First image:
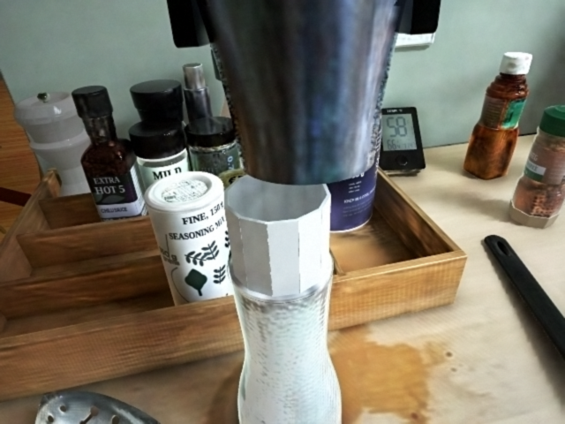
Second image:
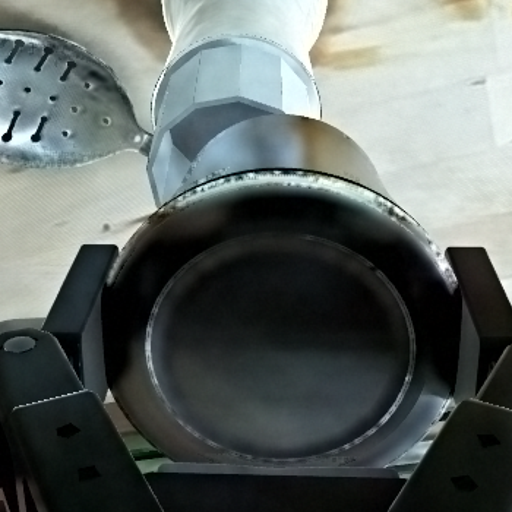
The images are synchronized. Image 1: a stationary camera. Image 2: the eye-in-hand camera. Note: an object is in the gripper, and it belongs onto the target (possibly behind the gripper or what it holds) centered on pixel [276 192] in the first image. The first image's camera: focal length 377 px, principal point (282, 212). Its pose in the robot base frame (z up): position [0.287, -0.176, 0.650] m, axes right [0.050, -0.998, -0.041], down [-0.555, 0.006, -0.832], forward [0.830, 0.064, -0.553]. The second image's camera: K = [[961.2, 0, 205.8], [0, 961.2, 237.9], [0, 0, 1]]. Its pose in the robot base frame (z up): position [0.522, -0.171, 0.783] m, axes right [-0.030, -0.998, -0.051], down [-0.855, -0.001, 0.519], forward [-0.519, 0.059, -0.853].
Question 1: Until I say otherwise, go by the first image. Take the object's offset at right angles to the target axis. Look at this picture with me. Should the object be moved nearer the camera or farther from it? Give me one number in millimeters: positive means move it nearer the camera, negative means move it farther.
-2 mm
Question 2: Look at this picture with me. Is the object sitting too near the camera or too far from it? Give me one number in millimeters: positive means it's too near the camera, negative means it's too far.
+2 mm
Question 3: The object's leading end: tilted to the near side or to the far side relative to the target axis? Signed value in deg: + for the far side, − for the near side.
-6
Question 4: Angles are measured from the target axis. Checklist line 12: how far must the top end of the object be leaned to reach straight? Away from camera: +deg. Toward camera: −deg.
-6°
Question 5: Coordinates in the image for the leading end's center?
(306, 159)
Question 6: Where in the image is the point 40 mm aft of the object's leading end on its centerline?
(302, 37)
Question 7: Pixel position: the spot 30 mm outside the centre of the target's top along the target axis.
(272, 117)
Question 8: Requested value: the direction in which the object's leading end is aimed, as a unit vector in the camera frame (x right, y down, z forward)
[0.06, 0.89, 0.46]
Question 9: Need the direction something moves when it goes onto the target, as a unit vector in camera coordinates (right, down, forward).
[0.04, 0.83, 0.55]
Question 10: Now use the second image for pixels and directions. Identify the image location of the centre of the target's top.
(231, 175)
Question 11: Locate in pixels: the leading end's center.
(281, 212)
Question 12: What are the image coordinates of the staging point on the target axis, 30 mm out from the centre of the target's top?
(228, 239)
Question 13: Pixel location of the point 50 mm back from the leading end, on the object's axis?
(279, 319)
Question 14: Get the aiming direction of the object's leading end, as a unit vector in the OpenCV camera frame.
[0.08, -0.42, 0.90]
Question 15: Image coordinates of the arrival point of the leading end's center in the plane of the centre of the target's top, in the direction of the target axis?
(280, 182)
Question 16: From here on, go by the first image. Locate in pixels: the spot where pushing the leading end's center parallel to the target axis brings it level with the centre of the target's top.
(306, 194)
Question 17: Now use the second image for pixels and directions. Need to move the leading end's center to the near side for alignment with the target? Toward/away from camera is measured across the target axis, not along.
yes
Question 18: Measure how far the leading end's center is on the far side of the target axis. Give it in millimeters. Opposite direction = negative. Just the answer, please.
+2
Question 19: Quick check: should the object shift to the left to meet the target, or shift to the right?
It should shift to the left.
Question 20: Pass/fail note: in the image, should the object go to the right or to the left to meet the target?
To the left
